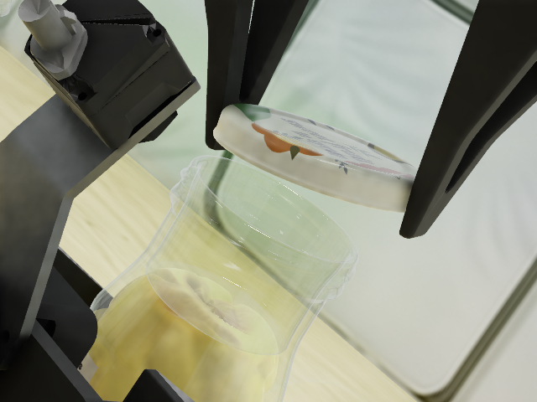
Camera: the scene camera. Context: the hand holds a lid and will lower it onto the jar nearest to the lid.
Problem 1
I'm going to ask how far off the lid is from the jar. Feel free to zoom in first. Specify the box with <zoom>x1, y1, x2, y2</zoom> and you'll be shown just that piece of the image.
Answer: <zoom>80, 20, 410, 350</zoom>
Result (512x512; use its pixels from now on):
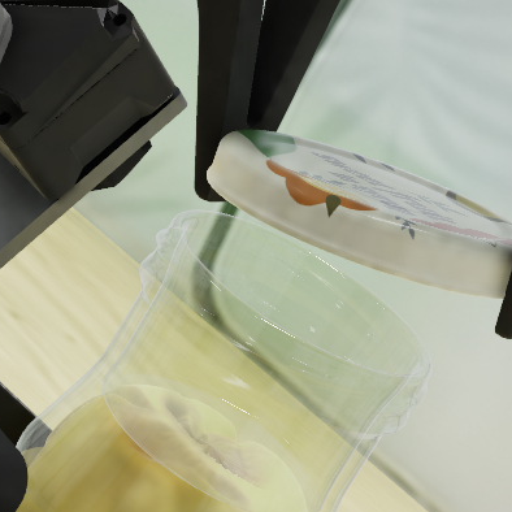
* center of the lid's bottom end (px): [365, 232]
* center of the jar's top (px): [305, 291]
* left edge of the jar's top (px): [176, 211]
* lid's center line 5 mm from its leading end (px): [374, 206]
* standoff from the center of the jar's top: 15 mm
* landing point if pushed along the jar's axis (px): [322, 302]
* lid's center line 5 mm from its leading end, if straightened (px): [379, 209]
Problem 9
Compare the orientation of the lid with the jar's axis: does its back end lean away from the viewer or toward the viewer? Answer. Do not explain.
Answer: away
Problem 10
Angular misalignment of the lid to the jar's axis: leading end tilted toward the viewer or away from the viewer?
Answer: toward
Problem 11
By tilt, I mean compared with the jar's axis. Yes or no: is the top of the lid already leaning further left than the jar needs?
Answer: yes
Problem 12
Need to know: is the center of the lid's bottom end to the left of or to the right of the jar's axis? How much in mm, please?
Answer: 4 mm right
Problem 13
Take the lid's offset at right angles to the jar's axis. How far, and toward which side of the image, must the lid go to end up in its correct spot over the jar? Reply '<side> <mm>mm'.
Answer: left 4mm
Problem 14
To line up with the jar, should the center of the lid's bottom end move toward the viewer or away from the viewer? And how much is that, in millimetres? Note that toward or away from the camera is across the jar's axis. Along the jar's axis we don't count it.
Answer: 1 mm away
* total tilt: 11.9°
